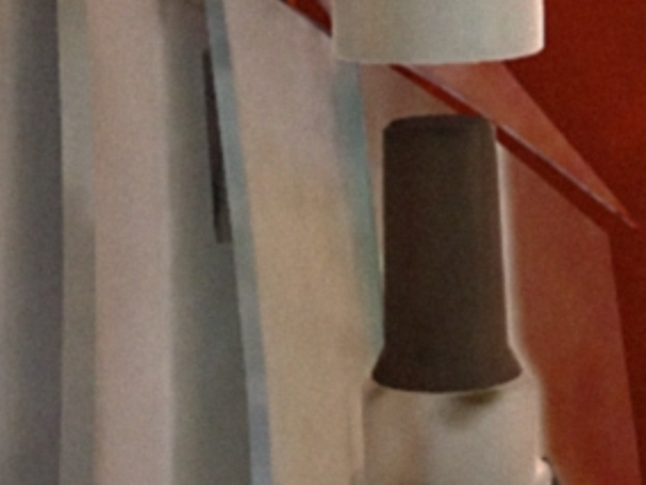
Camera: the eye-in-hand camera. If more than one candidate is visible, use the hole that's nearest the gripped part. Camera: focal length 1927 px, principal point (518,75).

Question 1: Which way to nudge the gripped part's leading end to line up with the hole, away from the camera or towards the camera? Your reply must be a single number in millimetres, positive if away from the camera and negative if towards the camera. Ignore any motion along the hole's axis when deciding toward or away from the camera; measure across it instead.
-2

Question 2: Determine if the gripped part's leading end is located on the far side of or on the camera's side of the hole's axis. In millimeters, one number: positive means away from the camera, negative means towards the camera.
+2

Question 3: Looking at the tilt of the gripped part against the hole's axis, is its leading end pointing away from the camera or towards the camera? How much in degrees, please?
0 deg

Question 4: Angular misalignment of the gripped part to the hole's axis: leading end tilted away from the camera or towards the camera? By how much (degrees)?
0 deg

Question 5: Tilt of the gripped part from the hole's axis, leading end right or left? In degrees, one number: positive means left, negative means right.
0

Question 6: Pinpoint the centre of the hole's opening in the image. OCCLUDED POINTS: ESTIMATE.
(438,51)

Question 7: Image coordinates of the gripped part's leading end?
(438,121)

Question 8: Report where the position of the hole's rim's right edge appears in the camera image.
(530,47)

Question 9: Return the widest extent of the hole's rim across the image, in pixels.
183

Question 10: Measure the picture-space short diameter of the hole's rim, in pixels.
19

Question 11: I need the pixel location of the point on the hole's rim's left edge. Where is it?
(346,54)

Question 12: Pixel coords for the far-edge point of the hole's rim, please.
(438,41)

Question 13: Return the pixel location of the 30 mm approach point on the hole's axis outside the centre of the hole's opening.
(455,458)

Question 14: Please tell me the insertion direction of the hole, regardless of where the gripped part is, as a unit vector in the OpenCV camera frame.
[-0.04, -0.99, -0.12]

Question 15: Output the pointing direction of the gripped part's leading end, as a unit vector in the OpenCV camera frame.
[-0.03, -0.99, -0.12]

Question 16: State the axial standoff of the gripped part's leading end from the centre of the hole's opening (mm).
5

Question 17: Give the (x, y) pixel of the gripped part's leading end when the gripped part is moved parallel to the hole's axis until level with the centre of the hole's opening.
(435,48)

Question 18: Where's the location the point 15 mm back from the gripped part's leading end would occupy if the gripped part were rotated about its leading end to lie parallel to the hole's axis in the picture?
(446,322)
